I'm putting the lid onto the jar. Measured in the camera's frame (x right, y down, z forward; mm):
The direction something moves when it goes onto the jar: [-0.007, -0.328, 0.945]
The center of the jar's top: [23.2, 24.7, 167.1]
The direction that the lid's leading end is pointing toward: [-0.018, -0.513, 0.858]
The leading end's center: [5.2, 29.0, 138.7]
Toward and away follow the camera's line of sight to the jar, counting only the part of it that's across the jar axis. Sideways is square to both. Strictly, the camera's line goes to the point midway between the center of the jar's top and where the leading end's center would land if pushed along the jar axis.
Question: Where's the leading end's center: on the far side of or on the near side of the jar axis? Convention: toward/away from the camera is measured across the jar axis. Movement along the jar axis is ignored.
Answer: Near side

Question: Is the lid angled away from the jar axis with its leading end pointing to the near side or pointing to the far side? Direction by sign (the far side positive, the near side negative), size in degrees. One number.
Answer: -12

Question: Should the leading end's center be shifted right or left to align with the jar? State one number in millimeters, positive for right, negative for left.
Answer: 16.9
